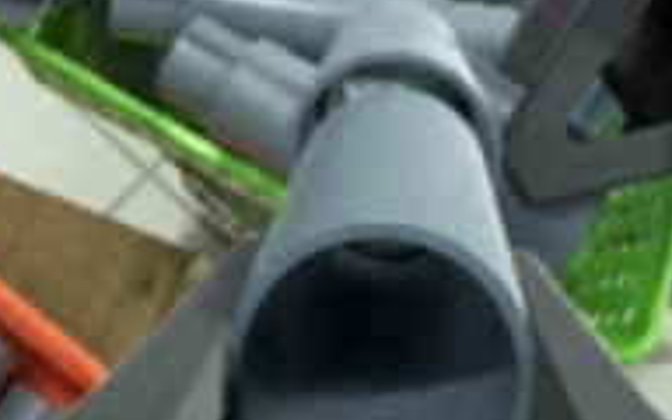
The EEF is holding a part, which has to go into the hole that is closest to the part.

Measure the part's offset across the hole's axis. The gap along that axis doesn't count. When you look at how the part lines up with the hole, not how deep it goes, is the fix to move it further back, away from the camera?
No
